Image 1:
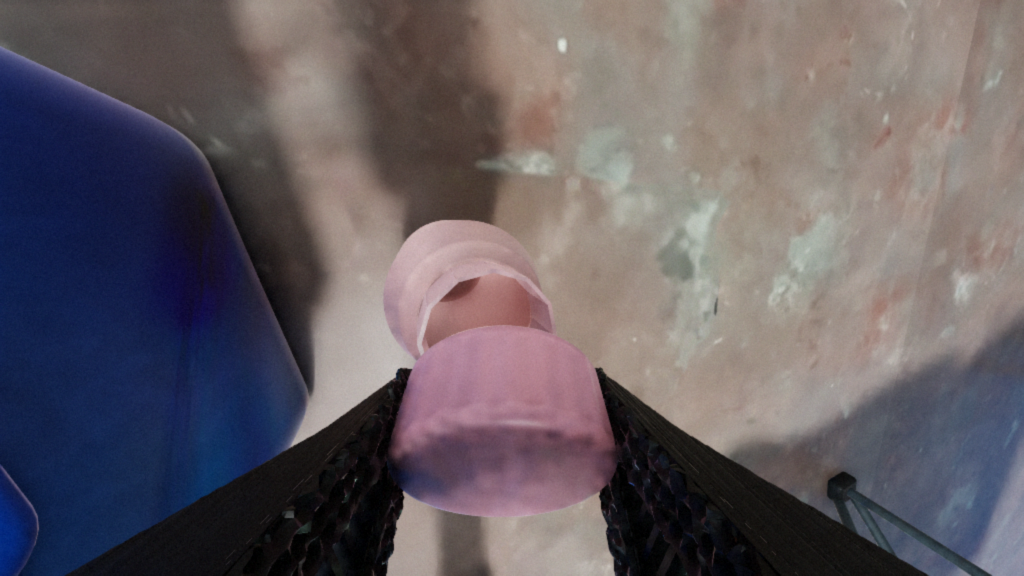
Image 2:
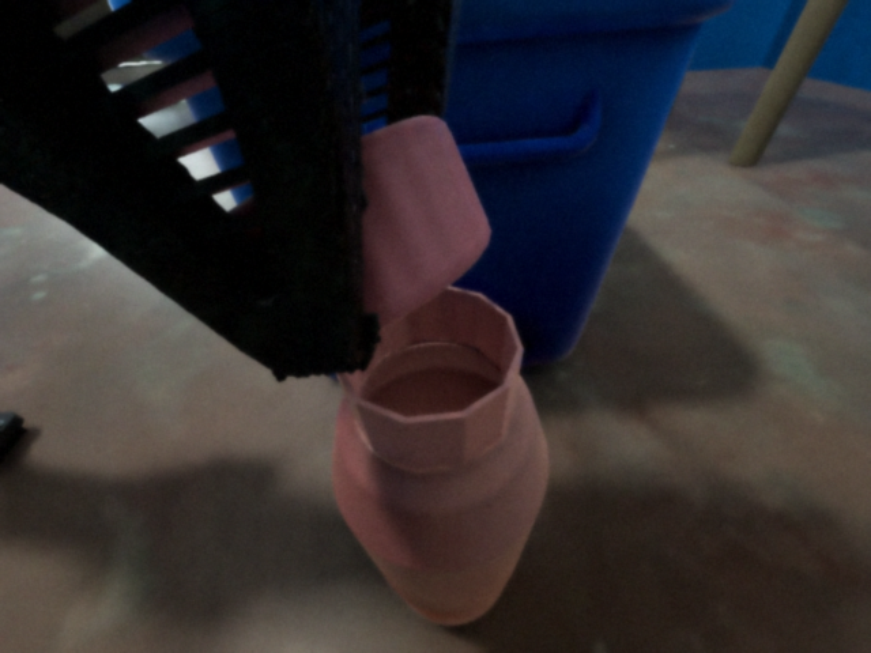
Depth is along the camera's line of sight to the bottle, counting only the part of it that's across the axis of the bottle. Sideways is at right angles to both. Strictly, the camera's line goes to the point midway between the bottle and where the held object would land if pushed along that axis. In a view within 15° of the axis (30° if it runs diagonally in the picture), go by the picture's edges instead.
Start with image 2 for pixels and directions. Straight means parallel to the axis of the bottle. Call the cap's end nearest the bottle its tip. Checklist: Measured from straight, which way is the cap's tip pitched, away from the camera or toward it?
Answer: The tip is pitched 22° toward the camera.
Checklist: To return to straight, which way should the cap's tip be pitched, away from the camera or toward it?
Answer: The tip should be pitched 22° away from the camera.
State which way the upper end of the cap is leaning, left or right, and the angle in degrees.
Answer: Left, 20 degrees
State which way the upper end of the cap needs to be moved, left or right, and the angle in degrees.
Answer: Right, 20 degrees
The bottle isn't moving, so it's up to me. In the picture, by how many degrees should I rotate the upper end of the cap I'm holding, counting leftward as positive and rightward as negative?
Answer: -20°
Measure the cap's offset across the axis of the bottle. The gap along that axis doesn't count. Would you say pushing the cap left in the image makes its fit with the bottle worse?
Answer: Yes
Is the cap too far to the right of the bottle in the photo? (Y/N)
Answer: N
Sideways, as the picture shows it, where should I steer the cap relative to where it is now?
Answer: Further right
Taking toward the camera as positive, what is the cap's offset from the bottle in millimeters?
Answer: -2.4 mm
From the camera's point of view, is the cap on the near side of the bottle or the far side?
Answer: The far side.
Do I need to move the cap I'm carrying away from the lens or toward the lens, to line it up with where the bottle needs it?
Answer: I need to move it toward the lens.
